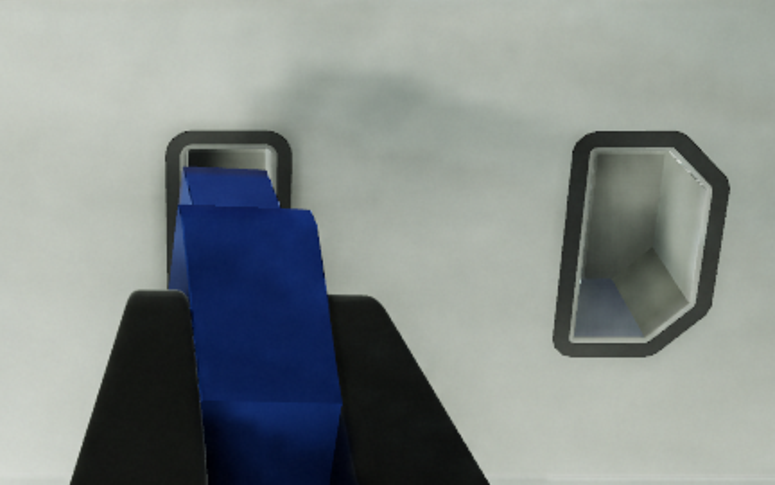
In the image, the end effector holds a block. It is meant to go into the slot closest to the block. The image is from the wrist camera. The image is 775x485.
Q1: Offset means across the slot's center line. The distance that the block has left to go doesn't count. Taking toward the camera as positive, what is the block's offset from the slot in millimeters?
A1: 4.9 mm

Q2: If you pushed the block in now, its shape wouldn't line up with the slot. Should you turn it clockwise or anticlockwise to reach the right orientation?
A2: Turn it anticlockwise.

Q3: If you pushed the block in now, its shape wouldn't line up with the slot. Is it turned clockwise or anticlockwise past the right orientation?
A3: It's turned clockwise past it.

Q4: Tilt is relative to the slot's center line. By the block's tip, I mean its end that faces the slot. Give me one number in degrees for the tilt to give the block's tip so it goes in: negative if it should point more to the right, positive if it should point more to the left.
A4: -7°

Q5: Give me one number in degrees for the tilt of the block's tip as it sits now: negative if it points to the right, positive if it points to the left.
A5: +7°

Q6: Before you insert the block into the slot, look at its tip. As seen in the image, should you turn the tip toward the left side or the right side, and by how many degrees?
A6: The right side, 7 degrees

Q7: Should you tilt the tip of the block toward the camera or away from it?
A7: away

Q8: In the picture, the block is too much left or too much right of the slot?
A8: Too much left

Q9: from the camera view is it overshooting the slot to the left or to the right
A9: to the left

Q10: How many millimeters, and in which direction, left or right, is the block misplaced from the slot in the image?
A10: 1.4 mm, left
